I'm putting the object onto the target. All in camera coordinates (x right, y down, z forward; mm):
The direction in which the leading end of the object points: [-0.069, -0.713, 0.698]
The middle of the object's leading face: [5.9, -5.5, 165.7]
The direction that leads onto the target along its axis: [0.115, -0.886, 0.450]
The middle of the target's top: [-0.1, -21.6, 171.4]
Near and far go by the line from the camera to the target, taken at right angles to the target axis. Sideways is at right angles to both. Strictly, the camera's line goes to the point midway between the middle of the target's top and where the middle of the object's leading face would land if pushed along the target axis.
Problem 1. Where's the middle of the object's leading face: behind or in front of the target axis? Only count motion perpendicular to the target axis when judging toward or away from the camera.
Behind
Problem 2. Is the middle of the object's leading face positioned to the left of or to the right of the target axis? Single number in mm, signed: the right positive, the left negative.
8.0
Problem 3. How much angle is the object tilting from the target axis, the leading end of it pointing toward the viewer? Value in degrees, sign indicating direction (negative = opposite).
-18
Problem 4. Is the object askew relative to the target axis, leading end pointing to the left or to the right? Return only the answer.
Left
